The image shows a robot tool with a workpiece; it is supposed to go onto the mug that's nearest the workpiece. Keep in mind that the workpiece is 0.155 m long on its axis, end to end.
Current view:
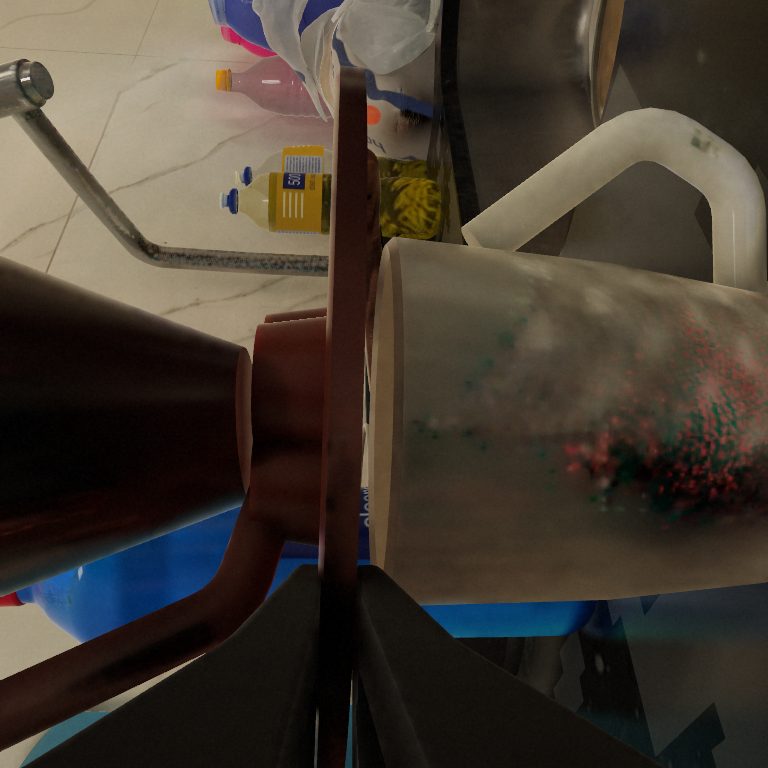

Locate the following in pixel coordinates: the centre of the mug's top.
(379, 419)
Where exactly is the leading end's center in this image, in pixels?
(347, 420)
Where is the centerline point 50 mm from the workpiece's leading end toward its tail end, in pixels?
(95, 413)
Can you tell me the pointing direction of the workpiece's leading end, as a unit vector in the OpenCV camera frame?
[1.00, 0.03, 0.07]
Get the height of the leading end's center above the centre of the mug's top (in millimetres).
8 mm
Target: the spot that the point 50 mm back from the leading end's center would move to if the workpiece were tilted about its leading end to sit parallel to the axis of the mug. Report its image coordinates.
(95, 414)
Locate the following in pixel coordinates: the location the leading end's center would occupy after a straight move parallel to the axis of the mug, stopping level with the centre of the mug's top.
(388, 421)
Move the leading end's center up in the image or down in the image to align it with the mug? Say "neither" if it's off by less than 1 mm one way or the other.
neither
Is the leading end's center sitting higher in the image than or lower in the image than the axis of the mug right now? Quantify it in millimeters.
0 mm
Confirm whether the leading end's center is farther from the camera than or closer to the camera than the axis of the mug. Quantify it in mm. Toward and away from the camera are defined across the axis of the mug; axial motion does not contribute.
Unclear from this view: somewhere between 40 mm closer and 25 mm closer. I'd look again from closer, or from another side.
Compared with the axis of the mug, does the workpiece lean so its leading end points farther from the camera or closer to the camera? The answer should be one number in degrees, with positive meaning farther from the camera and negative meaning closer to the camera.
0.0
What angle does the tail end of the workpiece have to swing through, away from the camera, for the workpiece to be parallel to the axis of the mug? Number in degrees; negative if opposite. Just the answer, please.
0.0
